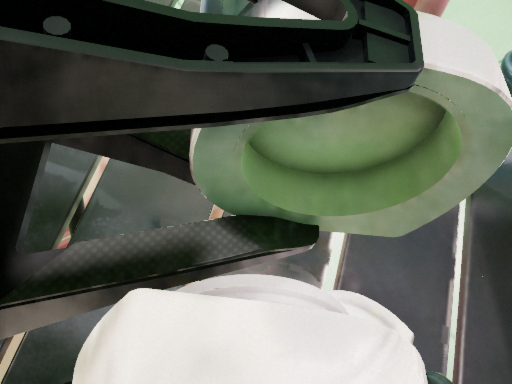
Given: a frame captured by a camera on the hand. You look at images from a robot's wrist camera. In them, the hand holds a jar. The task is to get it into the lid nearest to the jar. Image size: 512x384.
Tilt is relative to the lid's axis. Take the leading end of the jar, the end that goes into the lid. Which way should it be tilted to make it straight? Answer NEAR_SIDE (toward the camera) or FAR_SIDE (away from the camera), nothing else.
NEAR_SIDE
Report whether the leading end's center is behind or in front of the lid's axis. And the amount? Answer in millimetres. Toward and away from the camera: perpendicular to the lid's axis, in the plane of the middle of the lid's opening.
Behind, 12.9 mm
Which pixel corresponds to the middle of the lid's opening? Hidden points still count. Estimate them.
(349, 162)
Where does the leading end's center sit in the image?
(247, 336)
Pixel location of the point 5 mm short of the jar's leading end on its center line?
(248, 362)
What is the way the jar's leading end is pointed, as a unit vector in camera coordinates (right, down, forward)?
[-0.02, -0.72, 0.69]
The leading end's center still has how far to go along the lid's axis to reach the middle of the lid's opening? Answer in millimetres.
25.4 mm
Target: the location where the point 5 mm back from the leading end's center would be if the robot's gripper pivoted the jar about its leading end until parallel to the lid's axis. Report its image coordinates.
(248, 364)
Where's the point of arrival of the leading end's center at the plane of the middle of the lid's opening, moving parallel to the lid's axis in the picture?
(244, 209)
